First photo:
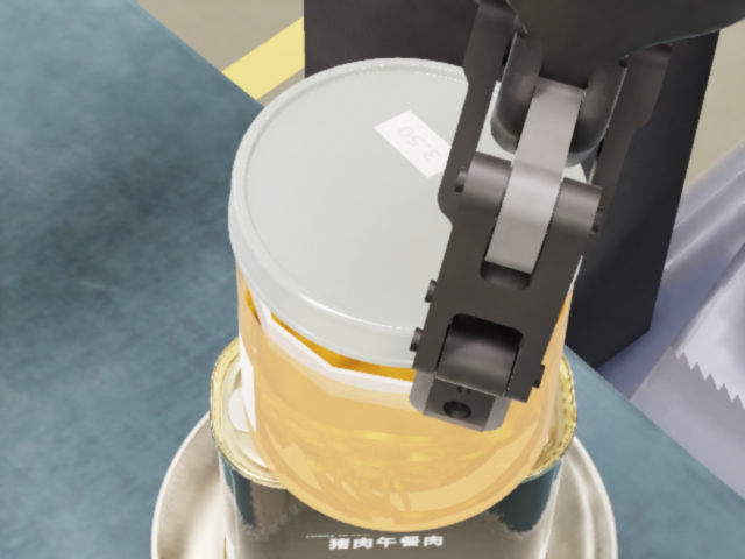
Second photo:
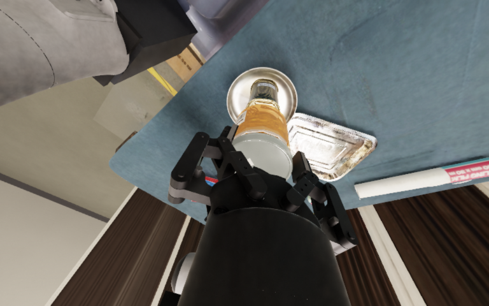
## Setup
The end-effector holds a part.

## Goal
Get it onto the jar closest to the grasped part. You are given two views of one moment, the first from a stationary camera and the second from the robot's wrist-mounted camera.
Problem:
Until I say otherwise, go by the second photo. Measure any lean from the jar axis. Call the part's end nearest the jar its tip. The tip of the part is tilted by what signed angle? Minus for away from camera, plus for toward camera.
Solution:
-4°

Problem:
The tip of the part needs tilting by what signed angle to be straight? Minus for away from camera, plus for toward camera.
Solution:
+4°
